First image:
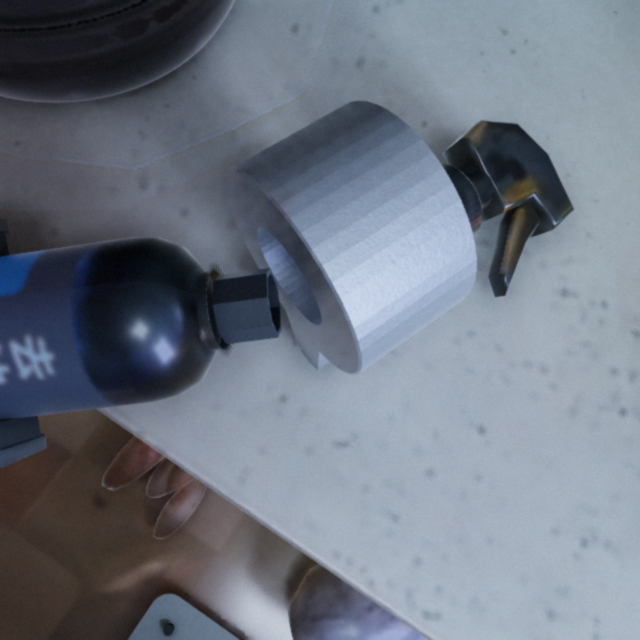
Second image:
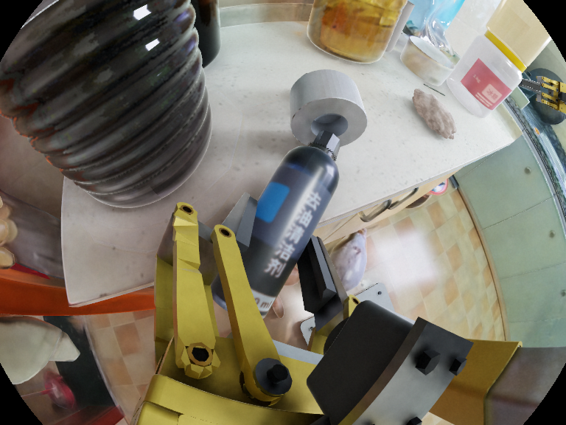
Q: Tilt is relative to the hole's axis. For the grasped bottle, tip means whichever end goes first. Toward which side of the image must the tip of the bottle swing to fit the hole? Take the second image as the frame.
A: Left

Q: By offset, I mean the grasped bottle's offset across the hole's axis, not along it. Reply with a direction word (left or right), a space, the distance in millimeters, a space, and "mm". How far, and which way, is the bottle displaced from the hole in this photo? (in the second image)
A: left 2 mm

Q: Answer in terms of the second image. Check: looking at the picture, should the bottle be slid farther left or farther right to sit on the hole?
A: Farther right

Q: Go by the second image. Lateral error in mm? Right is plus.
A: -2 mm

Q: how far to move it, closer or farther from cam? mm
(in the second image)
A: closer, 9 mm
